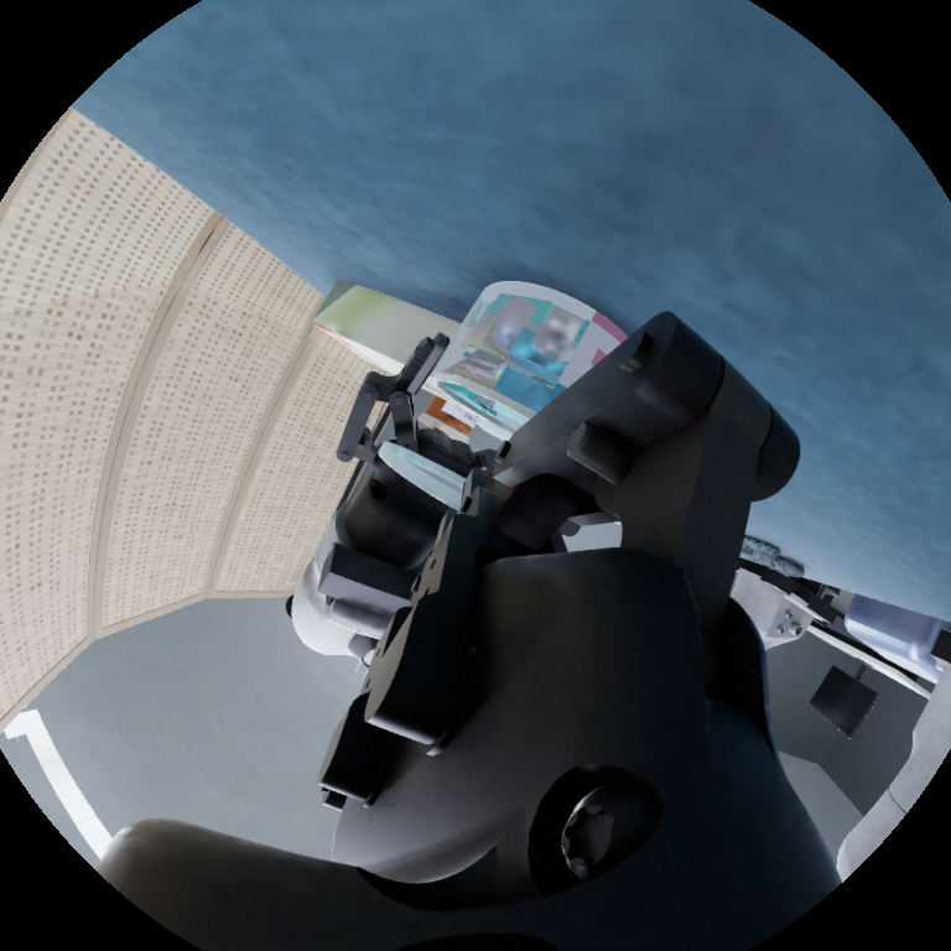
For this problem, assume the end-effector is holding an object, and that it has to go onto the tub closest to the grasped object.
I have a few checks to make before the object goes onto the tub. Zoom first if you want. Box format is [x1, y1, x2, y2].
[330, 280, 650, 600]
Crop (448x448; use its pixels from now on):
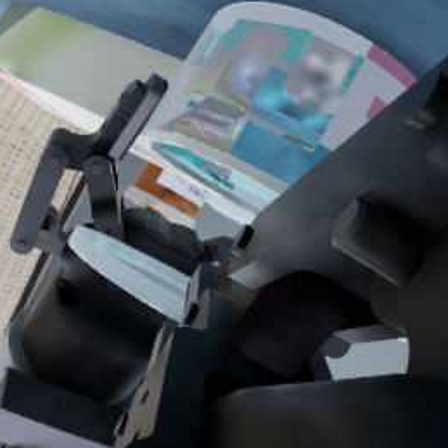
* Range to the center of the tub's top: 19.3 cm
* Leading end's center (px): (205, 295)
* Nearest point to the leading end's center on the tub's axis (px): (207, 294)
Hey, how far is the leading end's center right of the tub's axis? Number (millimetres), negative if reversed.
-0.6
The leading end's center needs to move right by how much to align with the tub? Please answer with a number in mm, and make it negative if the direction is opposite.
0.6
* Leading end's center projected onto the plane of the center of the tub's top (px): (256, 201)
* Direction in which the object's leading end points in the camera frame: [0.48, -0.87, -0.04]
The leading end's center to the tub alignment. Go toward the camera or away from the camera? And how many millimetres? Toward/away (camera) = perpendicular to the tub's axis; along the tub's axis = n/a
Can't tell exactly from this view: somewhere between 14.0 mm toward and 9.0 mm away. I'd look again from closer, or from another side.
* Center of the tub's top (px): (257, 203)
